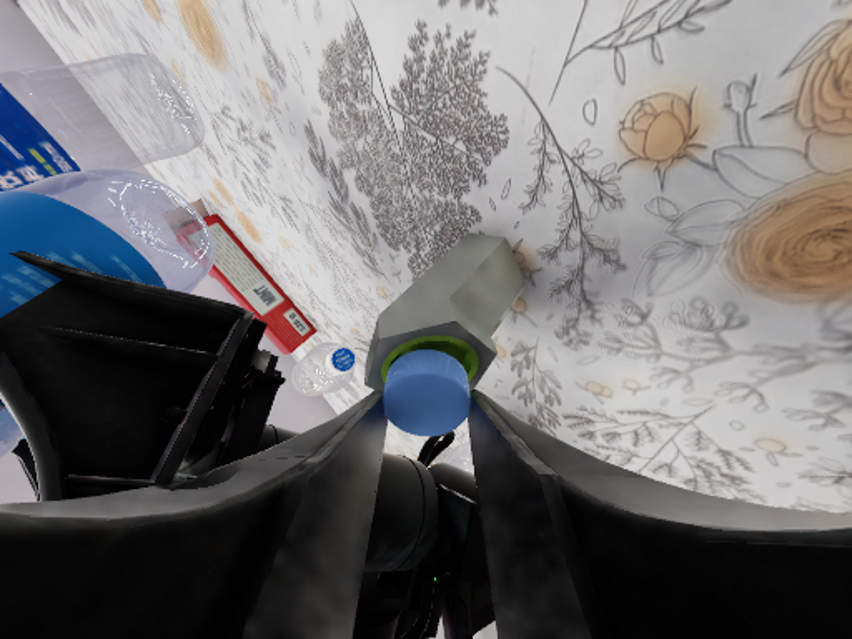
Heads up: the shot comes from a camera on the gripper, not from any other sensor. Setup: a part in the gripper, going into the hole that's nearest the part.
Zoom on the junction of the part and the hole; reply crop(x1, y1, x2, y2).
crop(300, 260, 490, 450)
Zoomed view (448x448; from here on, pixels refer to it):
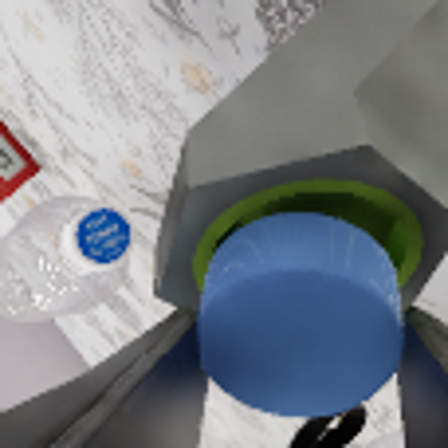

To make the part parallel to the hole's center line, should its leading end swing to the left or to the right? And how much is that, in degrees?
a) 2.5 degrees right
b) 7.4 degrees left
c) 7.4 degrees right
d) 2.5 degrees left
b

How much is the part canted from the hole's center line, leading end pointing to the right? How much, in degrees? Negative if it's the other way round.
7.4

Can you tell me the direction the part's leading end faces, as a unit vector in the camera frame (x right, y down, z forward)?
[0.03, -0.49, 0.87]

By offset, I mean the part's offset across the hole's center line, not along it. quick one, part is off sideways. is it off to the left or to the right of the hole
to the left

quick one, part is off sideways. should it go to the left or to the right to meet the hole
to the right

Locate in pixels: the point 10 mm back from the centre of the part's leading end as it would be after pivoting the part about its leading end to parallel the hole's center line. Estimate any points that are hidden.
(309, 340)

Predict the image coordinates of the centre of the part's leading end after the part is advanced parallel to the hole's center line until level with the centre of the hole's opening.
(296, 260)

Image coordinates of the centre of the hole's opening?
(309, 261)

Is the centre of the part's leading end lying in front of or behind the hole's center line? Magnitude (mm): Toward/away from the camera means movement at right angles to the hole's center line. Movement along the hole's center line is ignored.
0.9 mm in front

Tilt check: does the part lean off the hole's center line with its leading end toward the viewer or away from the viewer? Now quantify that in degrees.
13.2 degrees away

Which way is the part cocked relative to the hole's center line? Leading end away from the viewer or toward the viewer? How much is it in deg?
13.2 degrees away

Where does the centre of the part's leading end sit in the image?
(301, 289)

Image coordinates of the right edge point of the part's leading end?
(397, 281)

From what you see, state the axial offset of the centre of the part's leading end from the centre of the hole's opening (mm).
6.3
